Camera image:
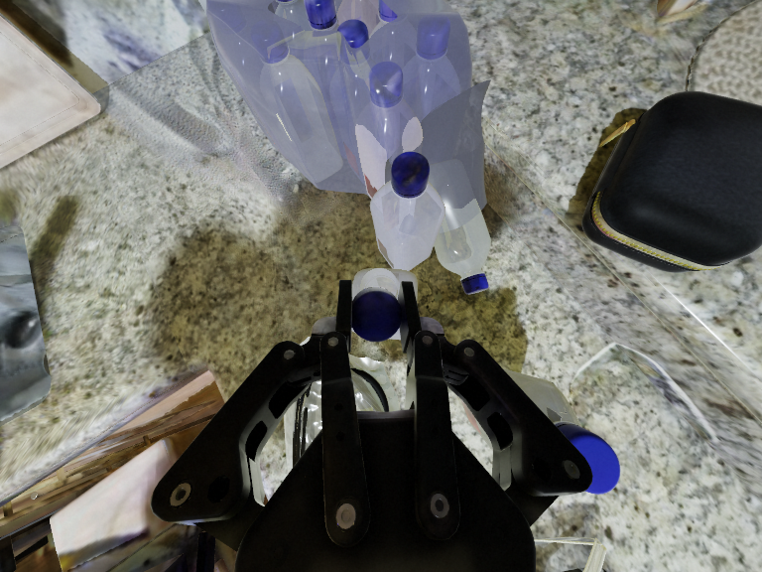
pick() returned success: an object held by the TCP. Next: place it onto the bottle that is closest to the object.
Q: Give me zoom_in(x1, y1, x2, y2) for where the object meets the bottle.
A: zoom_in(300, 240, 450, 390)
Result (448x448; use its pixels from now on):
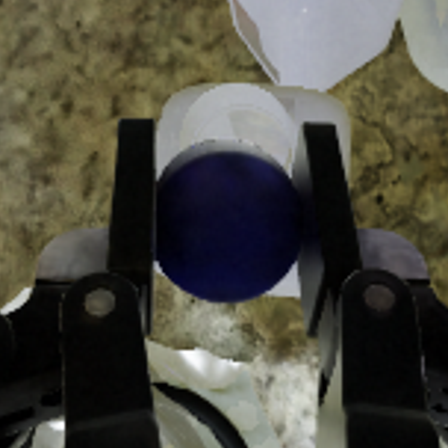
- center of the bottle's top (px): (235, 136)
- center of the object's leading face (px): (223, 208)
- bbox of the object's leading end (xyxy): [151, 136, 293, 276]
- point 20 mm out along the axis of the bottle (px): (228, 113)
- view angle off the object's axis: 16°
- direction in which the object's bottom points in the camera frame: [-0.08, -0.17, 0.98]
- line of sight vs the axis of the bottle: 14°
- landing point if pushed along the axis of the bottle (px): (226, 213)
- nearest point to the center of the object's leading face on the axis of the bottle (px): (232, 127)
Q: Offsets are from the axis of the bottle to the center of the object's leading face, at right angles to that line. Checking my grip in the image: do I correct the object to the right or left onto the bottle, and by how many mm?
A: Right, 2 mm
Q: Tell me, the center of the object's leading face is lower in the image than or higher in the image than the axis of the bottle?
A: lower
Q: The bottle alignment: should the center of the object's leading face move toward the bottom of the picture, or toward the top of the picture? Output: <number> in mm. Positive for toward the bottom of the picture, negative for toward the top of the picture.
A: -18
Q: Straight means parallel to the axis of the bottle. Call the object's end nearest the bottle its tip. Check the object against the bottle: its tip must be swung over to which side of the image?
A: Right
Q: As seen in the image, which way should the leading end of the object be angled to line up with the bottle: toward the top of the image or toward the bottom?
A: bottom
